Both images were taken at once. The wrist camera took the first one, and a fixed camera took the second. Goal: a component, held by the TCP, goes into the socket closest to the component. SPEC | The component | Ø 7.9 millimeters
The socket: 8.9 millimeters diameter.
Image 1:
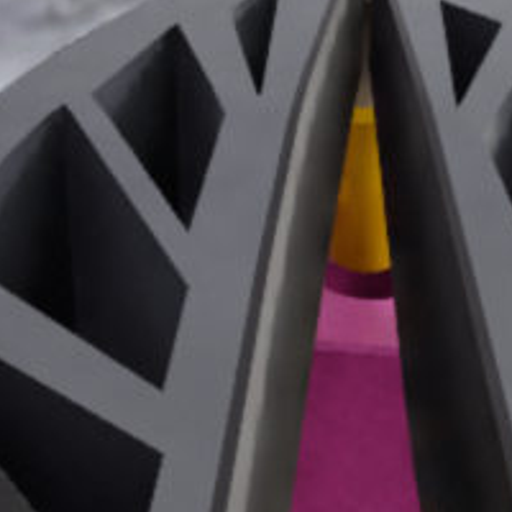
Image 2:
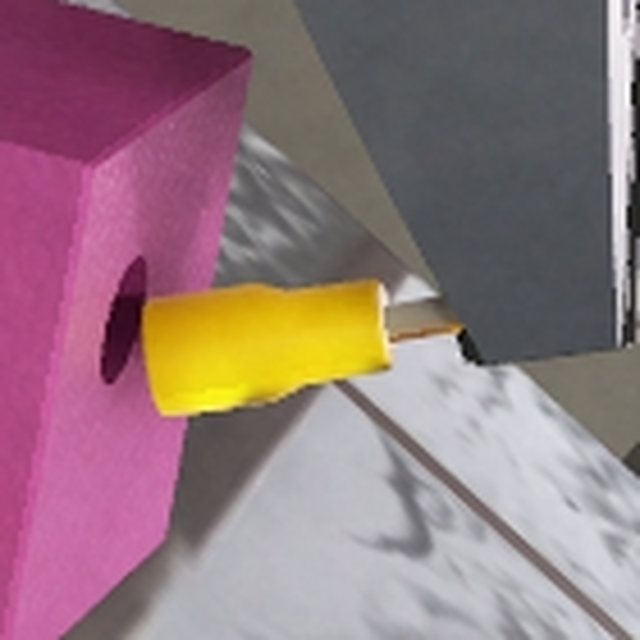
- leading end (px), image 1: (367, 244)
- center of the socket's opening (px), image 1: (359, 280)

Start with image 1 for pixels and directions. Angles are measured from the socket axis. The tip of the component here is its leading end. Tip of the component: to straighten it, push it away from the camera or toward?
Toward

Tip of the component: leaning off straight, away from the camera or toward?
Away
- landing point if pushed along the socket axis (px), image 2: (117, 348)
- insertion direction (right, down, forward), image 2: [-0.94, -0.23, 0.26]

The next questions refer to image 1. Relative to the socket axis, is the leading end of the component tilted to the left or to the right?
right

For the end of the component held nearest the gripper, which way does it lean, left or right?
left
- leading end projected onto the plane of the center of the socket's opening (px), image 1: (363, 273)
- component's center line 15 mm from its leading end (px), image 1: (363, 107)
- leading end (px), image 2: (154, 358)

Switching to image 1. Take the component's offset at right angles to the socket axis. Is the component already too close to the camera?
No
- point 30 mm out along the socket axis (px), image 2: (551, 435)
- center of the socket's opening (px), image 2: (124, 320)
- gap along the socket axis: 0.3 cm

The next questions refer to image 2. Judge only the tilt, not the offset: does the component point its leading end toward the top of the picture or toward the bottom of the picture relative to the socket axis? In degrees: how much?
23 degrees down

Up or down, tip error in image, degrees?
Down 23°

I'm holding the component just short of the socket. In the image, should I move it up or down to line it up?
up

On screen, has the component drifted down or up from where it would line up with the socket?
Down
